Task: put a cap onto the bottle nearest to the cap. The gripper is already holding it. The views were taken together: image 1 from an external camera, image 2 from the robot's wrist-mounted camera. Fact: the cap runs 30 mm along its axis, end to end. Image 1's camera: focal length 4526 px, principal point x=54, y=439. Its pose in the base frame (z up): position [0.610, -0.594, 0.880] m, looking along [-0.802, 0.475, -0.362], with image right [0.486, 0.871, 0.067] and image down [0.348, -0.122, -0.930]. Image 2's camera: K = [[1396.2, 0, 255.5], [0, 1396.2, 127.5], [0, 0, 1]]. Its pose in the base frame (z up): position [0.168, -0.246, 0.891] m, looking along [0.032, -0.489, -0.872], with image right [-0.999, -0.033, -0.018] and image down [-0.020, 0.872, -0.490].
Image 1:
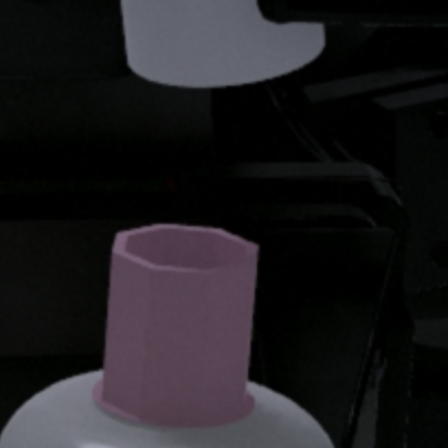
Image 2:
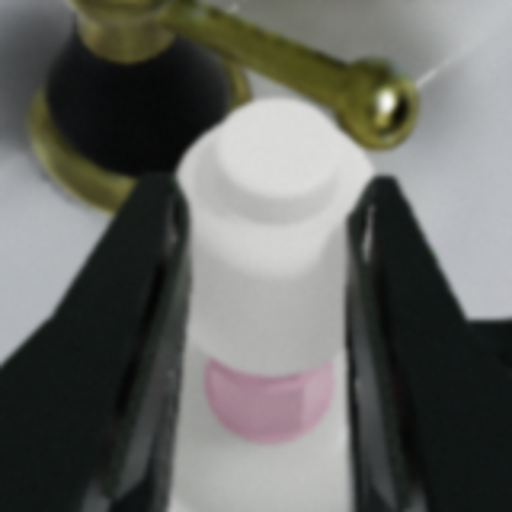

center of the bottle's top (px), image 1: x=186, y=248
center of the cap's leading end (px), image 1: x=226, y=50
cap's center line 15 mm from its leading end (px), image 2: x=274, y=222
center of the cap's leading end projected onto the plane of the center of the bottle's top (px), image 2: x=273, y=360
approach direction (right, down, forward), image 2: [0.02, 0.49, 0.87]
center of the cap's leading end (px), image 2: x=271, y=293

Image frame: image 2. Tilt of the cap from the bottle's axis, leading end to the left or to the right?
left

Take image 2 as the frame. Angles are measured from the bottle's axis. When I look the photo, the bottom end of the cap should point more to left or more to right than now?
right

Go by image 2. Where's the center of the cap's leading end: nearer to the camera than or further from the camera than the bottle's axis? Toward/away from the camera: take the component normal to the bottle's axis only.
nearer

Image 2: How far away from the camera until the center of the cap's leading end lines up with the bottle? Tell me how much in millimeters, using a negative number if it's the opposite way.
+3.8
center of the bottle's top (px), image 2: x=267, y=334
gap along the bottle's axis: 24.3 mm
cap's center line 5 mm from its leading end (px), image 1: x=222, y=11
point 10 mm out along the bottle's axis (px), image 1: x=193, y=169
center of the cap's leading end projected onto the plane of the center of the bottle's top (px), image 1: x=209, y=242

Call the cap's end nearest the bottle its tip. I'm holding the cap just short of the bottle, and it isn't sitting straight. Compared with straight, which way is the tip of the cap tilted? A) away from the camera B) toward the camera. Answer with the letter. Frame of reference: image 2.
B
